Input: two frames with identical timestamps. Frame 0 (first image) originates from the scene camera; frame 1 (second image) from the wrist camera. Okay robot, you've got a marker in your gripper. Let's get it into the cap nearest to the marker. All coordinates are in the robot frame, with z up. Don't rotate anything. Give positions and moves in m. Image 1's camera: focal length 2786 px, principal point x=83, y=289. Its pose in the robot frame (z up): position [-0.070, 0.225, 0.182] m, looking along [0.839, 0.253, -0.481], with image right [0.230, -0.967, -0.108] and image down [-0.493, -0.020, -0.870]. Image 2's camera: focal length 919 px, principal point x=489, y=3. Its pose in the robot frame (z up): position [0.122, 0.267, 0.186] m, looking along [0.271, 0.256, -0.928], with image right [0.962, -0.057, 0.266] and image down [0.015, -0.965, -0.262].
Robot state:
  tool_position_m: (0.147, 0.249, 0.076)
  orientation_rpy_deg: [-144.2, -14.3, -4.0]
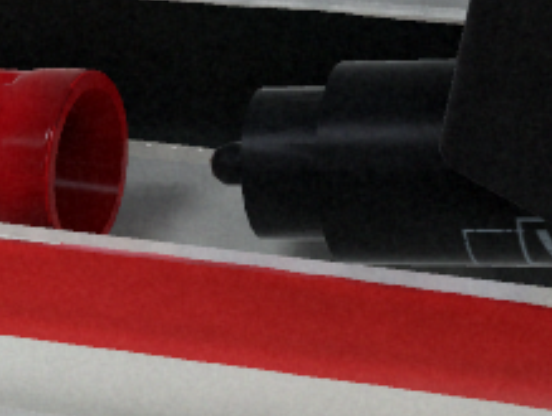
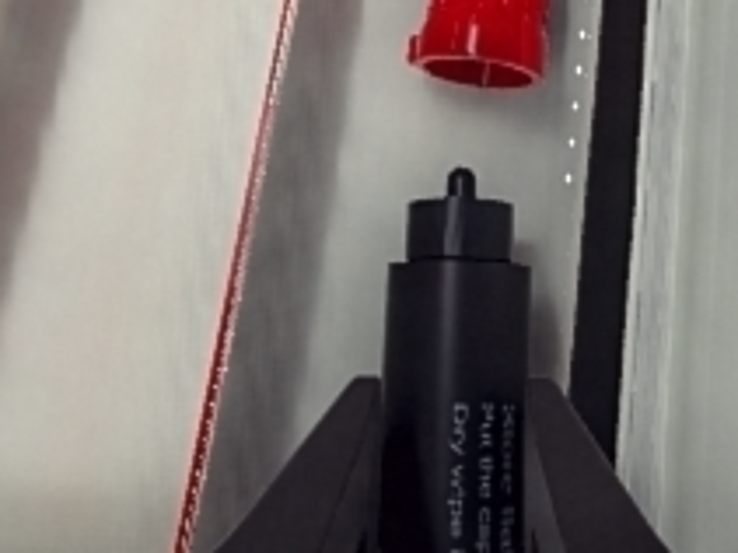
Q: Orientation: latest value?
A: [-144.2, -14.3, -4.0]
